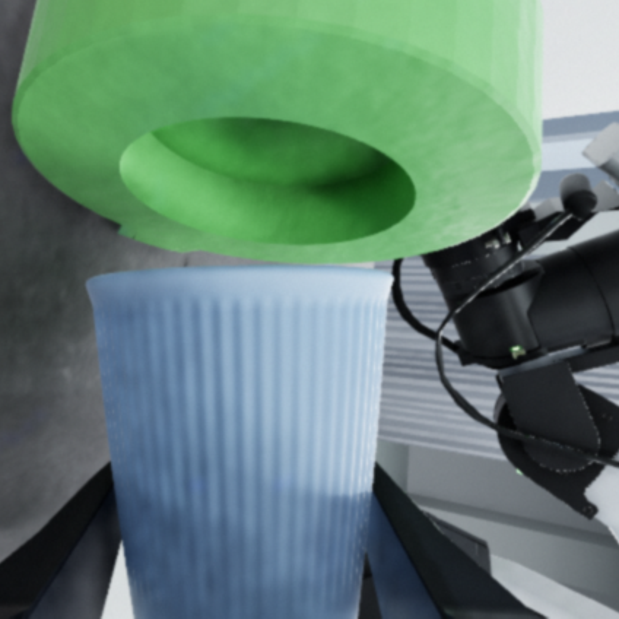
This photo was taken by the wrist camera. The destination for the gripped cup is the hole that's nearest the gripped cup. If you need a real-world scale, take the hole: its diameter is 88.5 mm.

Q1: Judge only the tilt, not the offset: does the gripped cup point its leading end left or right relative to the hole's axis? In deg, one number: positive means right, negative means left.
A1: -8
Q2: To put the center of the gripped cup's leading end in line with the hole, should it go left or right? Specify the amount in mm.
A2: right, 4 mm
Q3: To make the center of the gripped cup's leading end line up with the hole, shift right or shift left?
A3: right
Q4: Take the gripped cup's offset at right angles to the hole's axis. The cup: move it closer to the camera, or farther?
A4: Farther
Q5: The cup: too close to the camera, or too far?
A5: Too close
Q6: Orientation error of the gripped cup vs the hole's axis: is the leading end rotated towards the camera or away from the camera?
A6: towards
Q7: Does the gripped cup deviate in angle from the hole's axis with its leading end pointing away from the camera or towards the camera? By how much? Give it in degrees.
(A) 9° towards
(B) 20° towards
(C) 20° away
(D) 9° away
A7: A
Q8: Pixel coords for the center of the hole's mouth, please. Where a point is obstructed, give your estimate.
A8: (263, 199)
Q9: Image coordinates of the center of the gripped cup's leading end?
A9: (239, 280)
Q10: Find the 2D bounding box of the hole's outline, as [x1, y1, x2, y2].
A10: [120, 117, 415, 244]
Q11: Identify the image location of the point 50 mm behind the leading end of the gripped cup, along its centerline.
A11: (242, 458)
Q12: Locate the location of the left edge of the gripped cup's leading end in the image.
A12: (93, 282)
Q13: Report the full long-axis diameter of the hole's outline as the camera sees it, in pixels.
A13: 297 px
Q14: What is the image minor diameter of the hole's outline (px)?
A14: 123 px
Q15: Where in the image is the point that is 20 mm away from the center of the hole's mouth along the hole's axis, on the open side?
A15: (256, 260)
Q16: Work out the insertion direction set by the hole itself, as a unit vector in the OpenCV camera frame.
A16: [0.13, -0.98, 0.17]
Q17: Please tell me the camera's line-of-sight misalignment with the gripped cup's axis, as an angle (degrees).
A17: 86°
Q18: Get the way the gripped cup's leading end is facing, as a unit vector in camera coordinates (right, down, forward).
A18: [-0.02, -1.00, 0.03]
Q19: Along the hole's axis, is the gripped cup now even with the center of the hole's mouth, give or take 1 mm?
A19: no
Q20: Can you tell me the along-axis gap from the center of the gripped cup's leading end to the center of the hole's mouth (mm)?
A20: 29 mm
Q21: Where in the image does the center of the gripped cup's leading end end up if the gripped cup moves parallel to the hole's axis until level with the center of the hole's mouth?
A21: (251, 185)
